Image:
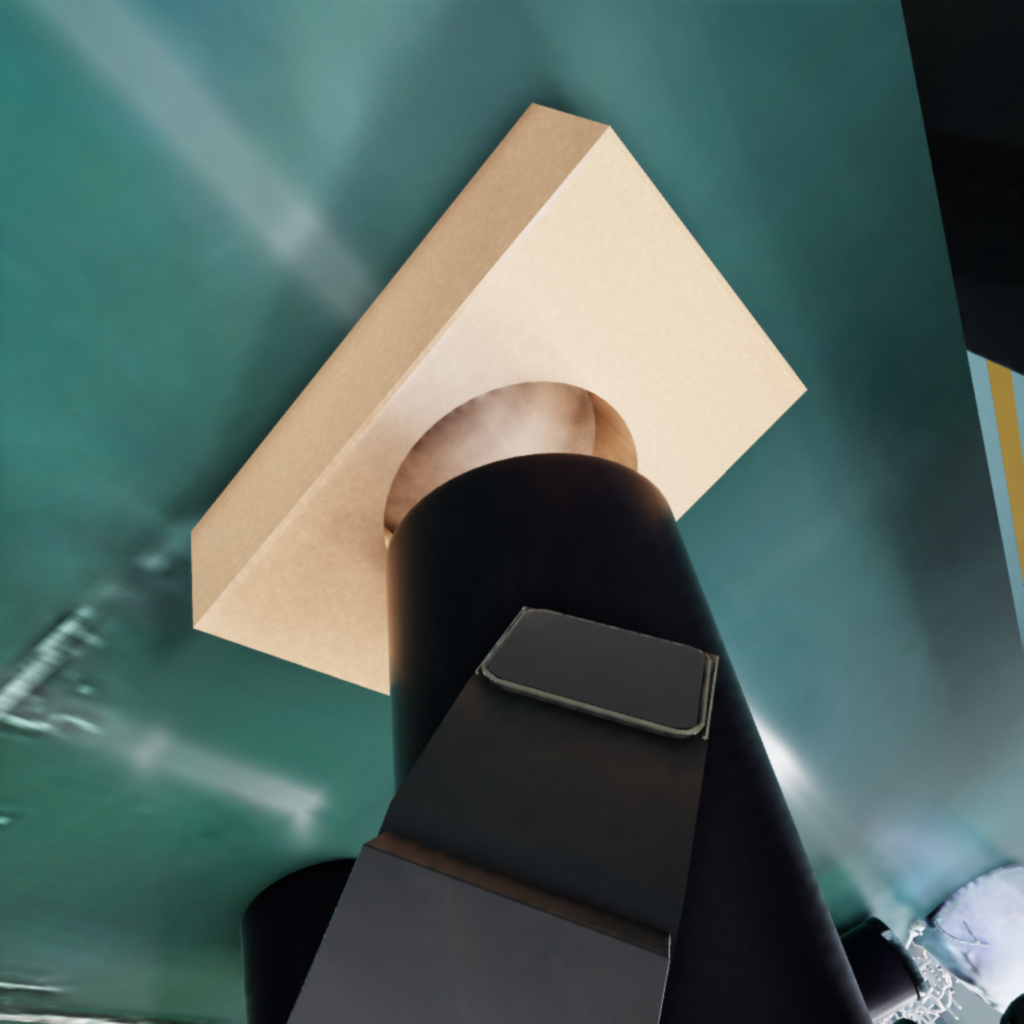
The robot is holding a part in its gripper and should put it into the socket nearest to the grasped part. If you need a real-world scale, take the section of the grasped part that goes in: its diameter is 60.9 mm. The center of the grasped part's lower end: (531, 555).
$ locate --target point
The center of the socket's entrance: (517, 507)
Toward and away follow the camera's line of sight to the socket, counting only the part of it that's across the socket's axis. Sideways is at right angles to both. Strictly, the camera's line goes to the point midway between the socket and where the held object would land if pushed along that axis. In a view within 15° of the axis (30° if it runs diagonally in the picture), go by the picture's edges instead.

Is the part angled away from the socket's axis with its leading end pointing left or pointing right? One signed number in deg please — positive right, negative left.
16
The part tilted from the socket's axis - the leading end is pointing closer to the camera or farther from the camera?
closer
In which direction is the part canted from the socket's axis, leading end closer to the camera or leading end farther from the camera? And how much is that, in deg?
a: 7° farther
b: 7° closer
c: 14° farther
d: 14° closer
b
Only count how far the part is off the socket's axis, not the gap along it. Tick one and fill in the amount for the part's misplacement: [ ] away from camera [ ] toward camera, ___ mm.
Toward camera, 1.6 mm
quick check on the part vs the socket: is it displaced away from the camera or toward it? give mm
toward the camera, 1.6 mm
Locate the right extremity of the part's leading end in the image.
(669, 505)
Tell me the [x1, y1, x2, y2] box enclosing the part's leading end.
[384, 450, 672, 632]
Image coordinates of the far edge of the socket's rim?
(566, 583)
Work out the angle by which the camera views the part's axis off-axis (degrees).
54°
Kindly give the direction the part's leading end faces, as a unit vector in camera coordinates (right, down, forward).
[-0.15, -0.75, 0.65]
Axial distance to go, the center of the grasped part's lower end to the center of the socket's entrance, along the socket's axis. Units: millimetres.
17.3 mm
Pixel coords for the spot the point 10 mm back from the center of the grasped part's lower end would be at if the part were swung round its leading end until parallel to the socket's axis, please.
(549, 584)
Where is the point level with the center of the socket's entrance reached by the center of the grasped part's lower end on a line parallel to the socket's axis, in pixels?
(502, 510)
